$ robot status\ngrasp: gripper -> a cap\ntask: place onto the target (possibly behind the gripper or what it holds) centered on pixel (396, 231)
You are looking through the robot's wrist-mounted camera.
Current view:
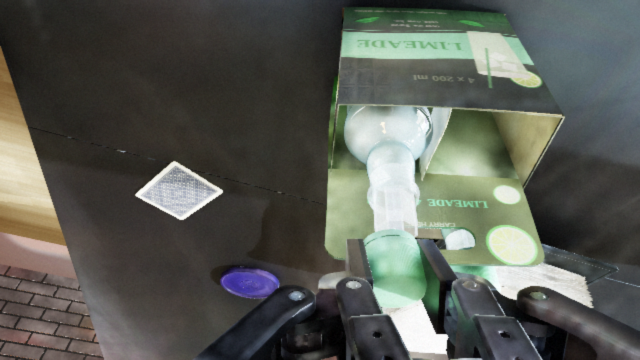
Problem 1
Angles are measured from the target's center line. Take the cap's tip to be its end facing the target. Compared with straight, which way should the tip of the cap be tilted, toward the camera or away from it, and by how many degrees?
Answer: Toward the camera, 6°
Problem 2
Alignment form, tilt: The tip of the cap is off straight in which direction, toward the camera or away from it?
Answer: The tip is off straight by 6° away from the camera.
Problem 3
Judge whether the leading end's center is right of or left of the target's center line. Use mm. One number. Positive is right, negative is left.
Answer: -3.9
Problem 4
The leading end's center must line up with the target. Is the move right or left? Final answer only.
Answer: Right
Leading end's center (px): (388, 247)
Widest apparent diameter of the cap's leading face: 57 px
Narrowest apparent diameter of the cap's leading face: 35 px
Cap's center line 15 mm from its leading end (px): (393, 276)
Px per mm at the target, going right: 2.2
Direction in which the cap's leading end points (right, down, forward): [0.01, -0.66, 0.75]
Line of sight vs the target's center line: 56°
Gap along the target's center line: 8.1 mm
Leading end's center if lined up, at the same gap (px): (397, 247)
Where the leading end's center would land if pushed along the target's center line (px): (387, 231)
